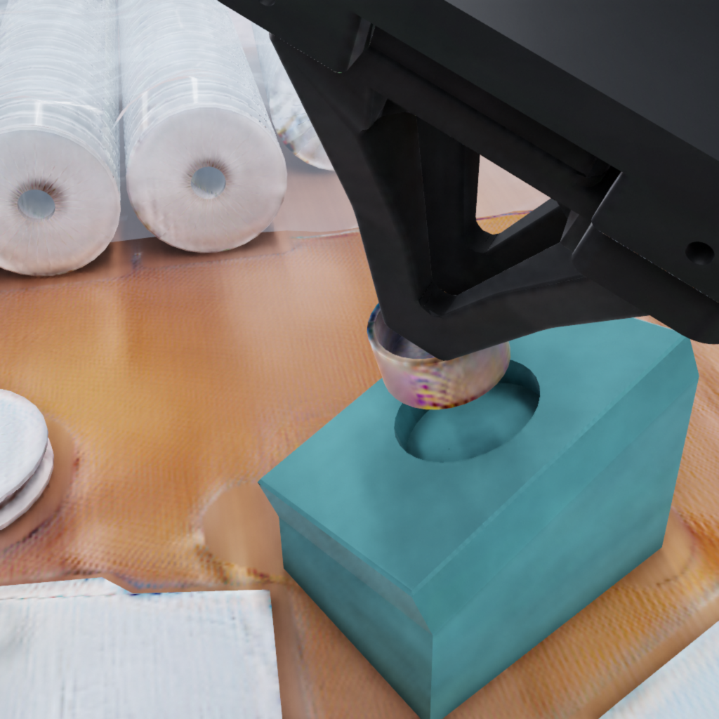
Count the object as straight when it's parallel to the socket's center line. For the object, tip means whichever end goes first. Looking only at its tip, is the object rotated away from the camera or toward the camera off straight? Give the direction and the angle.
Away from the camera, 8°
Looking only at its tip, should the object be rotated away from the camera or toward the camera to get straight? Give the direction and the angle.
Toward the camera, 8°
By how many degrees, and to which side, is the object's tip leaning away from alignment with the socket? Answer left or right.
5 degrees, left
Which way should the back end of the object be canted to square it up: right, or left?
It should be canted left.
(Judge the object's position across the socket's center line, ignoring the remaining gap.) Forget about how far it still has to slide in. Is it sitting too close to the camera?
No
